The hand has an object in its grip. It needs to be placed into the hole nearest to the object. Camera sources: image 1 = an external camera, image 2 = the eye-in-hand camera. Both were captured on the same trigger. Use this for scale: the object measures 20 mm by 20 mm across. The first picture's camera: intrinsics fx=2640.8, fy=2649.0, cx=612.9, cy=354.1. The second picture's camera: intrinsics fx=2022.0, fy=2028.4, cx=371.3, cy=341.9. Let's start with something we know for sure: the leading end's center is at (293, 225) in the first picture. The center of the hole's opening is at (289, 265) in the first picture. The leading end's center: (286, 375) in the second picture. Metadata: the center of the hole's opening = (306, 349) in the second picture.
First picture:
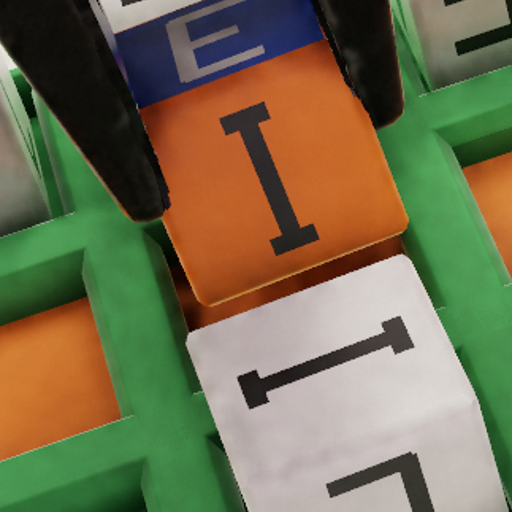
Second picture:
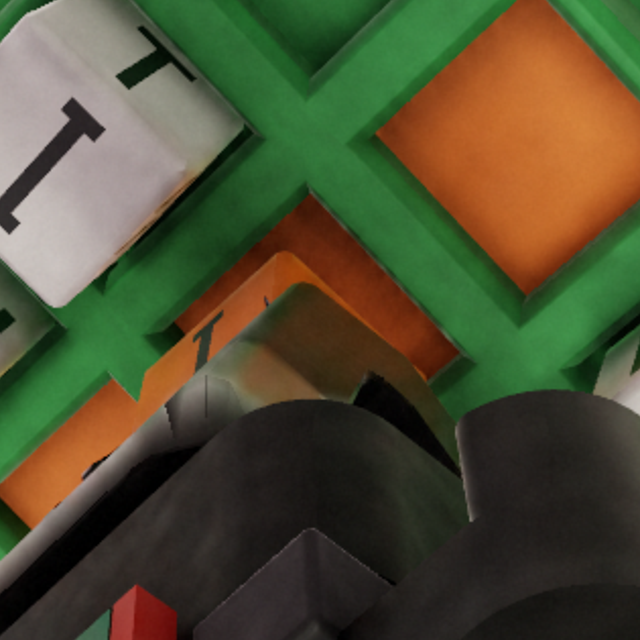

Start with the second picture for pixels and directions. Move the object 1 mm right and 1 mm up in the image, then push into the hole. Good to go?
Not yet. Tilt the object's tail end 12° left and 8° up in the image, pivoting on its leading end. Then make that move, and slide it straight in.
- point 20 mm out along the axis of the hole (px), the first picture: (234, 102)
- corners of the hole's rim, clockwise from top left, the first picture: (143, 228), (376, 149), (442, 304), (194, 390)
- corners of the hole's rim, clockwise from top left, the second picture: (144, 336), (305, 185), (473, 363), (307, 504)
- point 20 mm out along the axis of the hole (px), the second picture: (250, 424)
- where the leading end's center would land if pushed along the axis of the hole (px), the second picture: (297, 360)
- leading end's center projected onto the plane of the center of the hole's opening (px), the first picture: (304, 258)
